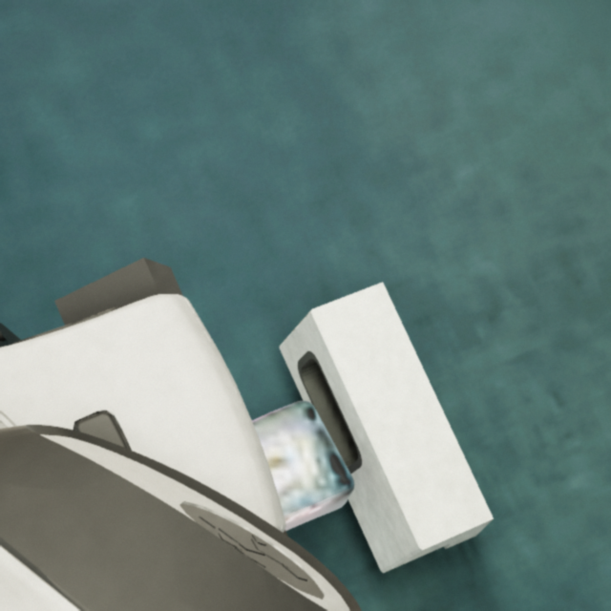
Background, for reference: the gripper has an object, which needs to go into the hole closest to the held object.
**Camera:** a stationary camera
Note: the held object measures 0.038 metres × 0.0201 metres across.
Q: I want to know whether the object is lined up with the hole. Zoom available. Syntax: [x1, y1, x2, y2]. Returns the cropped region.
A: [150, 301, 460, 611]
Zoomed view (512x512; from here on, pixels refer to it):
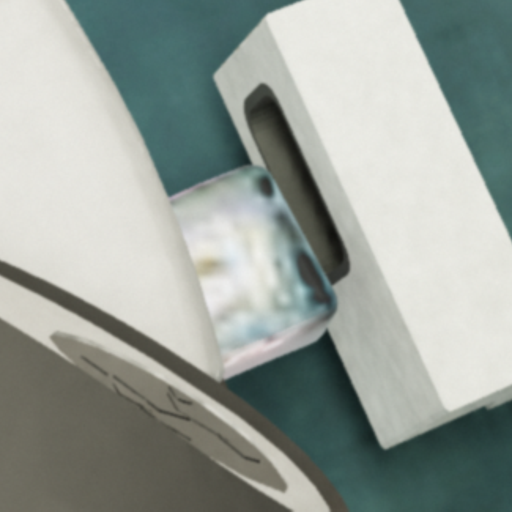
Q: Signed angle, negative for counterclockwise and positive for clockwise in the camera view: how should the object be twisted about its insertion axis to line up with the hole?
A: 11°
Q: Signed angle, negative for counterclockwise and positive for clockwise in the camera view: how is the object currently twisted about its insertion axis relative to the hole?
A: -11°
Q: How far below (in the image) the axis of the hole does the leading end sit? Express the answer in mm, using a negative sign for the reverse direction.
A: +11.7
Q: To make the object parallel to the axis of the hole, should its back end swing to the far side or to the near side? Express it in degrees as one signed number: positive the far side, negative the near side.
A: +1
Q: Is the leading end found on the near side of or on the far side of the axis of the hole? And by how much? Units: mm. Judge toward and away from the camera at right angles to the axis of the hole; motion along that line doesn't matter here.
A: near side, 5.7 mm
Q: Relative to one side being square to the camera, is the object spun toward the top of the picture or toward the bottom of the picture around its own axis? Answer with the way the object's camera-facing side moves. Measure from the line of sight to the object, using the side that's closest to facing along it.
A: up
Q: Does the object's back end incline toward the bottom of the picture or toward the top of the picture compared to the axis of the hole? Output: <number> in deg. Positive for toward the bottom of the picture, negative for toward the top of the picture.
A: 0
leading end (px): (298, 244)
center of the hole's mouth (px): (295, 185)
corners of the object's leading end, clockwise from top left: (267, 158), (346, 299), (329, 331), (252, 191)
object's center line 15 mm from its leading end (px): (235, 271)
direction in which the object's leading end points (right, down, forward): [0.87, -0.34, 0.36]
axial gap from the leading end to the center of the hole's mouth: 6.5 mm
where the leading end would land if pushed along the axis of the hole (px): (325, 233)
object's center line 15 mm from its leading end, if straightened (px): (235, 271)
